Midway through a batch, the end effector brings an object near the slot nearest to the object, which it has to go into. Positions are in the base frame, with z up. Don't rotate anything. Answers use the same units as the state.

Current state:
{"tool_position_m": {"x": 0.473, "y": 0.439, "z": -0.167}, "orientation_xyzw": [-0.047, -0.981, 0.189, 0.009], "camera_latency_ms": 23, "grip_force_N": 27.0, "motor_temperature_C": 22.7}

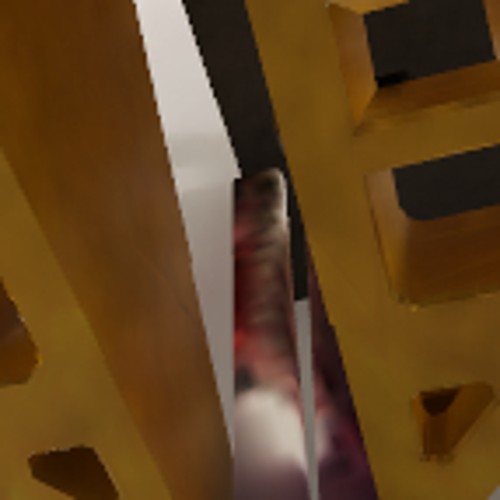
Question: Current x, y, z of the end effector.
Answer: {"x": 0.473, "y": 0.439, "z": -0.167}
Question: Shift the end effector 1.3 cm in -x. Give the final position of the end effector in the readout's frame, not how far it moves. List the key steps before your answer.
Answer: Now at {"x": 0.473, "y": 0.439, "z": -0.167}
Move by {"x": -0.013, "y": 0.000, "z": 0.000}
x: 0.473 - 0.013 = 0.460
y: 0.439 + 0.000 = 0.439
z: -0.167 + 0.000 = -0.167
Answer: {"x": 0.460, "y": 0.439, "z": -0.167}
